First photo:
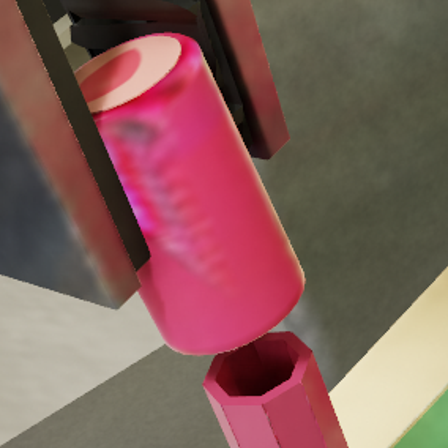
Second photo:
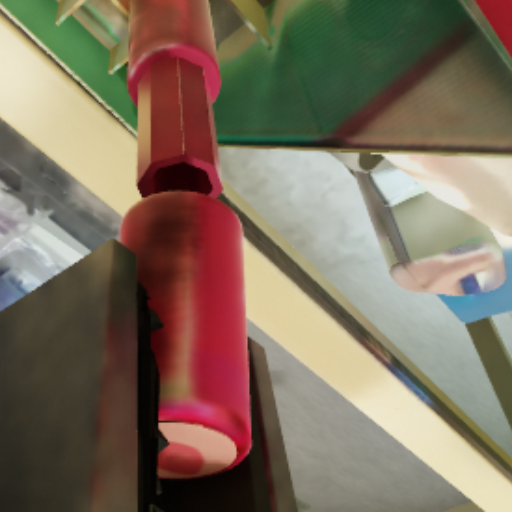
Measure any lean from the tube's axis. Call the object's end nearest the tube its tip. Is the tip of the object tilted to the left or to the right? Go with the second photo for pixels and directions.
The tip is tilted to the right.
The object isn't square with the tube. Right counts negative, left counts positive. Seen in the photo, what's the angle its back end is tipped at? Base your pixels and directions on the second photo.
5°
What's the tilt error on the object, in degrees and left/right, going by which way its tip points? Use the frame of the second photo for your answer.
5° right
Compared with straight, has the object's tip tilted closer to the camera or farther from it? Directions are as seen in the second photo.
Closer to the camera.
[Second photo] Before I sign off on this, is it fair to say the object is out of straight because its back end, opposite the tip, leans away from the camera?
Yes
